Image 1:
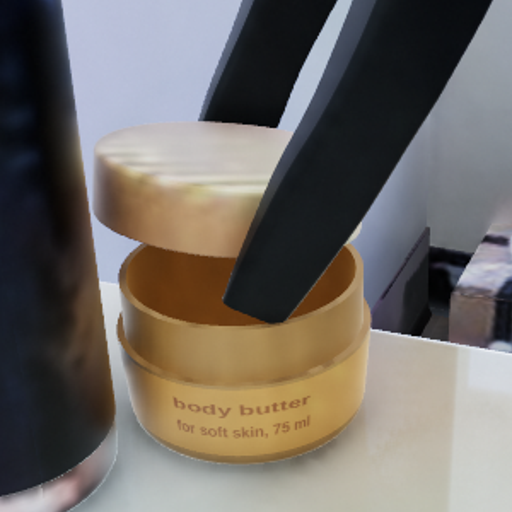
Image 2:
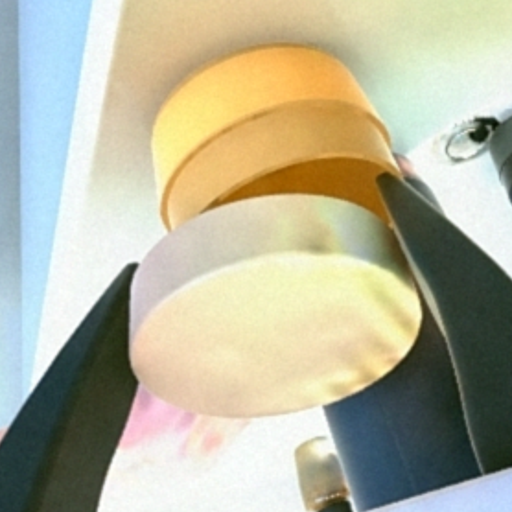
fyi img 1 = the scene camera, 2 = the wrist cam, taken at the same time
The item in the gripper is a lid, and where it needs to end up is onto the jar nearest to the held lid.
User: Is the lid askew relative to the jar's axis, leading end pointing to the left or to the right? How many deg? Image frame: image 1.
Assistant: 7 degrees left

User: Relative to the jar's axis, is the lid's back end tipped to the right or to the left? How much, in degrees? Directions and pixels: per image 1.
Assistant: 7 degrees right

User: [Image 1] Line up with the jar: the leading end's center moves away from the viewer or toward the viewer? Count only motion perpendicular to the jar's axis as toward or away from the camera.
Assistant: toward

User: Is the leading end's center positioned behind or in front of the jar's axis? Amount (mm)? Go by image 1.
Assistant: 11 mm behind

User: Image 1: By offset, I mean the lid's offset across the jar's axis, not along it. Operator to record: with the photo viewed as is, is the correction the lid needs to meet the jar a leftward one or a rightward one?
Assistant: Rightward

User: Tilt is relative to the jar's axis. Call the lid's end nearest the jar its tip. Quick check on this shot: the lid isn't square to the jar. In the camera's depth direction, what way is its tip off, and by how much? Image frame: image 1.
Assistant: Toward the camera, 8°

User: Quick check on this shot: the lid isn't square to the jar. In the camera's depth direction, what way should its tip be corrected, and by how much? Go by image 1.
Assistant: Away from the camera, 8°
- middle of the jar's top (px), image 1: (241, 268)
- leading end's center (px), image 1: (228, 215)
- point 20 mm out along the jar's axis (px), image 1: (237, 199)
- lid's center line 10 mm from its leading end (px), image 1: (230, 179)
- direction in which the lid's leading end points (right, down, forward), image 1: [-0.11, 0.92, 0.39]
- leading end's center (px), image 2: (269, 284)
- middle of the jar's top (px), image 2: (296, 230)
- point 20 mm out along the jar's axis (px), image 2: (321, 298)
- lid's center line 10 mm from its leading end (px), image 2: (275, 319)
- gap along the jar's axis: 10 mm
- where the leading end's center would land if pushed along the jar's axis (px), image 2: (258, 249)
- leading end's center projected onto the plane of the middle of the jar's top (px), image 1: (230, 249)
